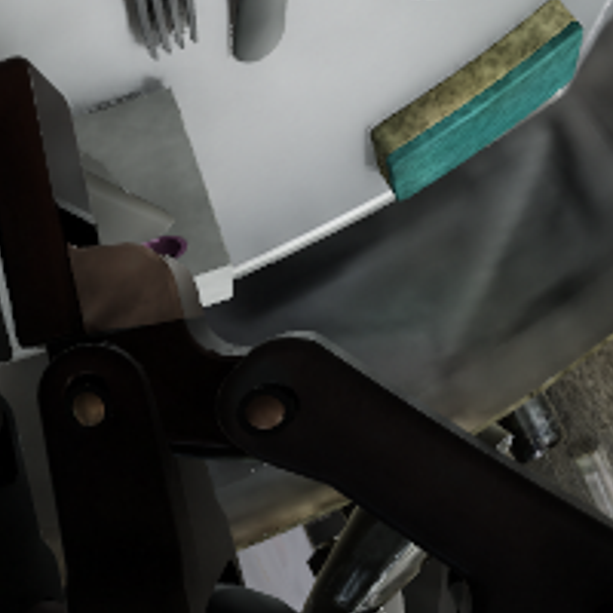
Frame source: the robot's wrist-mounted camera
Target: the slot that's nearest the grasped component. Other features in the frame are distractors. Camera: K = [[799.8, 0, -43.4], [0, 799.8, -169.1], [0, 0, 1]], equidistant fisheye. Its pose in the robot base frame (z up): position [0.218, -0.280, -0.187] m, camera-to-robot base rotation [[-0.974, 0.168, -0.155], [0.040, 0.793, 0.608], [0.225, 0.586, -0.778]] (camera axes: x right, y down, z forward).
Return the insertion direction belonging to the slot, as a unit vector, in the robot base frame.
[-0.25, 0.97, 0.00]
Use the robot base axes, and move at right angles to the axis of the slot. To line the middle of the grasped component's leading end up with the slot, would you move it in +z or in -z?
+z
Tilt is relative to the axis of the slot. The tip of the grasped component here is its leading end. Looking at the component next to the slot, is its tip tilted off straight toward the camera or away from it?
Its tip is tilted off away from the camera.
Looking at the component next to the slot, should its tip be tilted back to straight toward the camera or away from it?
Its tip should be tilted back toward the camera.
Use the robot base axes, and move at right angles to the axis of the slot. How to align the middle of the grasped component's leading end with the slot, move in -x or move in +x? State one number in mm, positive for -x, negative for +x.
-3.4
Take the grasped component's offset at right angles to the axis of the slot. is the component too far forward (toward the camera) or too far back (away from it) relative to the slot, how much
too far back, 4.8 mm
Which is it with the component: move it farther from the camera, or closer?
Move it closer to the camera, 4.8 mm.
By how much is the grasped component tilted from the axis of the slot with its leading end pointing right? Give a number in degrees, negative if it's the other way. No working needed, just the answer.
10.3
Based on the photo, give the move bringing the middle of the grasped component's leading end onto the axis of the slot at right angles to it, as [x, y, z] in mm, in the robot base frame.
[3.4, 0.9, 4.6]
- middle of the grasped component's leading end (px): (146,236)
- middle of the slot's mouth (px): (139,256)
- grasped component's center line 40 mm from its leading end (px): (103,208)
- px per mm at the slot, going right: 3.9
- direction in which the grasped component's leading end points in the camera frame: [0.43, 0.59, 0.69]
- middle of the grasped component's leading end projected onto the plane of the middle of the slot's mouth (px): (146,236)
